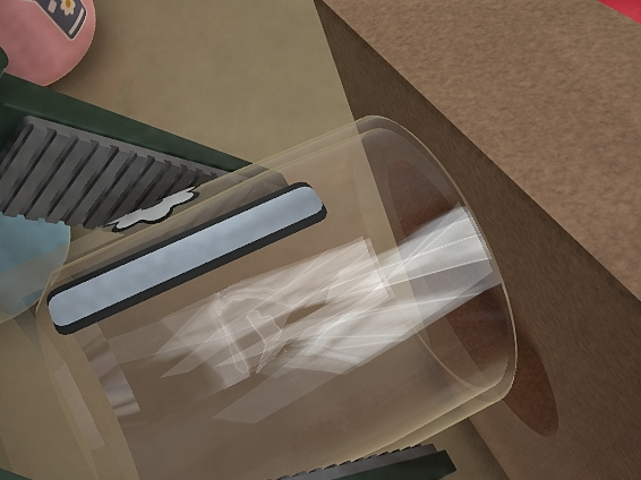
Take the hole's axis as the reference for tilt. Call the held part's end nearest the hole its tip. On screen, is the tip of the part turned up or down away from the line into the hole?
down

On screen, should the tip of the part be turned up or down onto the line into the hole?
up

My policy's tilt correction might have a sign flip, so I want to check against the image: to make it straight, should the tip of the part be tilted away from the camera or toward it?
The tip should be tilted toward the camera.

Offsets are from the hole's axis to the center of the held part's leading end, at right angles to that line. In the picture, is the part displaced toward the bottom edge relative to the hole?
No

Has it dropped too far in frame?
No

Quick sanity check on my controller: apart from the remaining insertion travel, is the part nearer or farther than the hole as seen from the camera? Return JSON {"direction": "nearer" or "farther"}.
{"direction": "nearer"}
